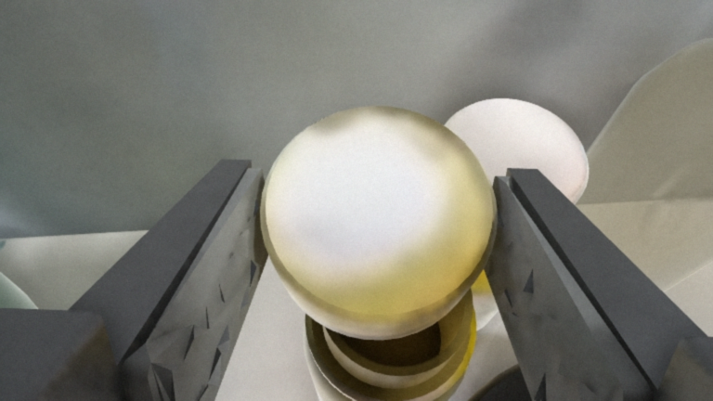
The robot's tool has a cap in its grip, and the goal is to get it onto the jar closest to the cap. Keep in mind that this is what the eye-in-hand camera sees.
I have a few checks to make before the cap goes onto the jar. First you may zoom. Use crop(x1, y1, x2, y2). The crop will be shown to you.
crop(240, 11, 630, 401)
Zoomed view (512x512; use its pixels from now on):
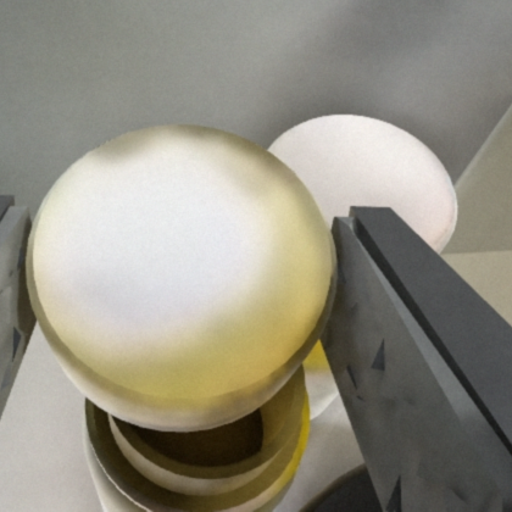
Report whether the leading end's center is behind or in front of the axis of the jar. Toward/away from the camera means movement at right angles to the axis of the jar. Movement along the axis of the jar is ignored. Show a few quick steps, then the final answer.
Leading end at [176, 296], jar at [204, 373]
Gap along the axis ≈ 10.5 mm
Pushed straight on, it lands at [173, 332]
Its miss has a component of 35.0 px away from the viewer
Scale that way ≈ 7.07 px/mm
Offset = 35.0 / 7.07 = 5.0 mm
So: behind
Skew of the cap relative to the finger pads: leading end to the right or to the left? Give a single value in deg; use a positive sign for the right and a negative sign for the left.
0
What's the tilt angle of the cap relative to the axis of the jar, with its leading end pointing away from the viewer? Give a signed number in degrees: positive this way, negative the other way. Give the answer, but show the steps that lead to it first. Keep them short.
Leading end at [176, 296]
10 mm back along its center line: [180, 264]
If it were straight, that would be at [181, 252]
The difference has a component of 11.6 px toward the viewer
At about 8.12 px/mm, that's 11.6 / 8.12 = 1.4 mm
Its tail end leans asin(1.4 / 10) = 8° that way, so its leading end points away from the viewer
So: 8
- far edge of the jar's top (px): [217, 285]
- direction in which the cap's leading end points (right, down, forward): [0.00, 0.40, 0.92]
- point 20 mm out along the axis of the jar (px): [221, 304]
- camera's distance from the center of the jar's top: 8.0 cm
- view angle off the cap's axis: 19°
